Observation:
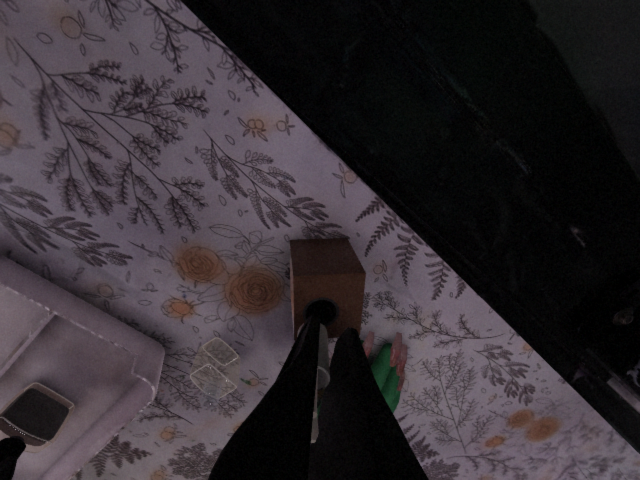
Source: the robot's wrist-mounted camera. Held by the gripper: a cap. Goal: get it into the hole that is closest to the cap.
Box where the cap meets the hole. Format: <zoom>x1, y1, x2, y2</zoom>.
<zoom>260, 270, 360, 370</zoom>
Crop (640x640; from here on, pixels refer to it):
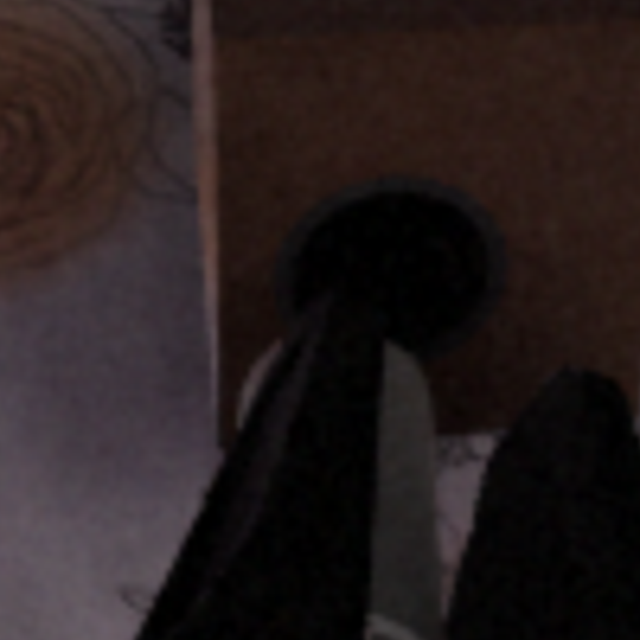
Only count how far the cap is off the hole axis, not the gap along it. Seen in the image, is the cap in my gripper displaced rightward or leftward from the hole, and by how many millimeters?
Leftward, 7 mm
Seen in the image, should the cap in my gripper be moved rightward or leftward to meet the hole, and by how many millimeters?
Rightward, 7 mm
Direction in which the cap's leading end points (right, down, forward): [-0.02, -0.39, 0.92]
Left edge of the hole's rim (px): (292, 296)
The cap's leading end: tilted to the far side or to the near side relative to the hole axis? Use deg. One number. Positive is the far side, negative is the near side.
2
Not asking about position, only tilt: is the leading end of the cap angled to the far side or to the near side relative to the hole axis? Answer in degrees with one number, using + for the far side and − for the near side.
2
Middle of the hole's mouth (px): (391, 275)
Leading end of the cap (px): (335, 399)
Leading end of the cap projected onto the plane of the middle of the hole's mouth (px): (316, 279)
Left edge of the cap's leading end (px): (242, 412)
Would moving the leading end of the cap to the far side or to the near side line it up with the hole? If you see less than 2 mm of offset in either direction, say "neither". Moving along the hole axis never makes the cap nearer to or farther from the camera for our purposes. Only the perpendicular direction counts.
neither
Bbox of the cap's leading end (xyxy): [241, 322, 429, 473]
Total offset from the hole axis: 7 mm
